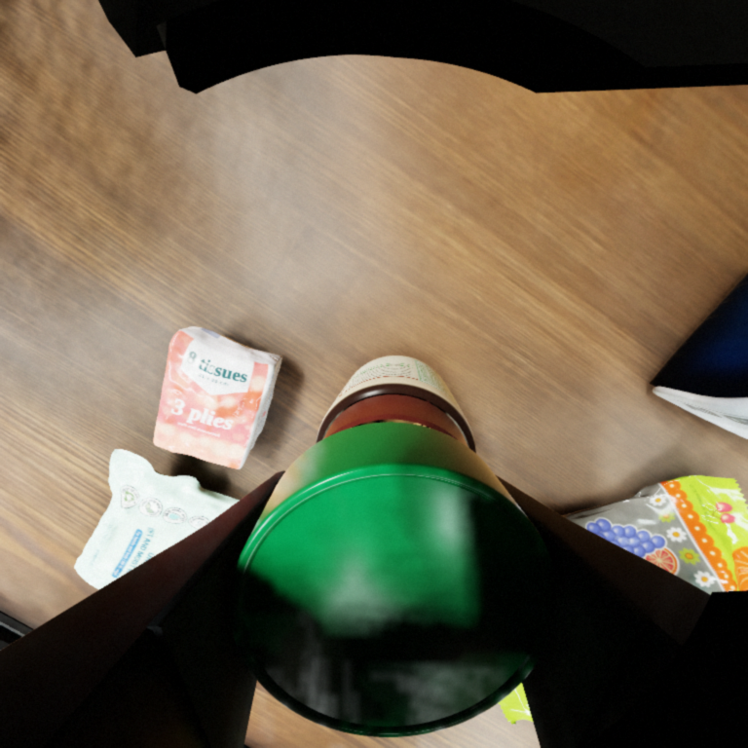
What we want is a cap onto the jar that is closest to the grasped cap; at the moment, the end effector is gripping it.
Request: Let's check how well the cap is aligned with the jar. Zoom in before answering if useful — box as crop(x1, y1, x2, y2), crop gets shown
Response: crop(280, 330, 640, 690)
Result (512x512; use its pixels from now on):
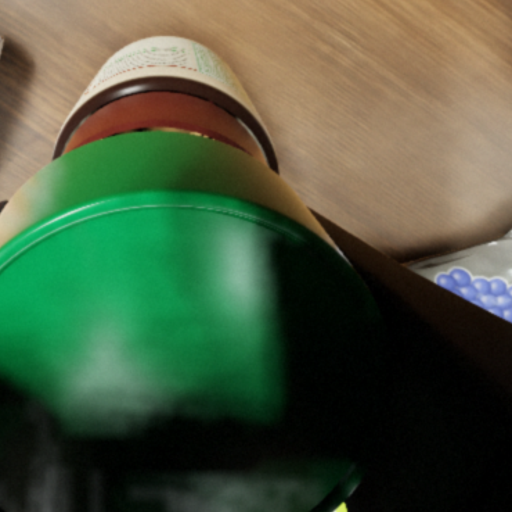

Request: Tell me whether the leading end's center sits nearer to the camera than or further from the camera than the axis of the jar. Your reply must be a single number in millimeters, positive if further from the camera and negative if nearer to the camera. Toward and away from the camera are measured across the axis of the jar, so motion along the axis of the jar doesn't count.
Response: -0.2

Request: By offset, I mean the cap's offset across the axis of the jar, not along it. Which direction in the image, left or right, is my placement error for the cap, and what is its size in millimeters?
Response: Left, 0.6 mm

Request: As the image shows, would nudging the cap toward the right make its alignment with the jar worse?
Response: No

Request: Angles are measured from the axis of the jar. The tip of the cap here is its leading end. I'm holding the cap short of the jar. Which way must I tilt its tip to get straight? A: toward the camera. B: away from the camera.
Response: A

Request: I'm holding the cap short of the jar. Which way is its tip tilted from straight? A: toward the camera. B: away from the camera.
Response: B

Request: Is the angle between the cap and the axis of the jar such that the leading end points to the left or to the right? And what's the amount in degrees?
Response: left, 6.1°

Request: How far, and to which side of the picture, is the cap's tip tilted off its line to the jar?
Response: 6.1° to the left

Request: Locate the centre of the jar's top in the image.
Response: (159, 235)

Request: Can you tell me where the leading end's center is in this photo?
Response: (154, 296)

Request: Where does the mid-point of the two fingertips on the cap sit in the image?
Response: (147, 224)

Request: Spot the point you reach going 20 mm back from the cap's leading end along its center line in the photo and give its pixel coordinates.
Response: (163, 404)

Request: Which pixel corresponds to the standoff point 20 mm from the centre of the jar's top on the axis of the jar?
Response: (156, 308)

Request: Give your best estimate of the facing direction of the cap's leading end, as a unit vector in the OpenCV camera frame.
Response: [-0.02, -0.18, 0.98]

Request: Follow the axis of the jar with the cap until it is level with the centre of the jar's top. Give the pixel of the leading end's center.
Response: (157, 234)

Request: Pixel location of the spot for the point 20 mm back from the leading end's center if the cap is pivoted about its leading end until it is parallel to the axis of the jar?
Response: (148, 413)

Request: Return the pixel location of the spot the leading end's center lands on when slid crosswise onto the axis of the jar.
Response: (157, 297)
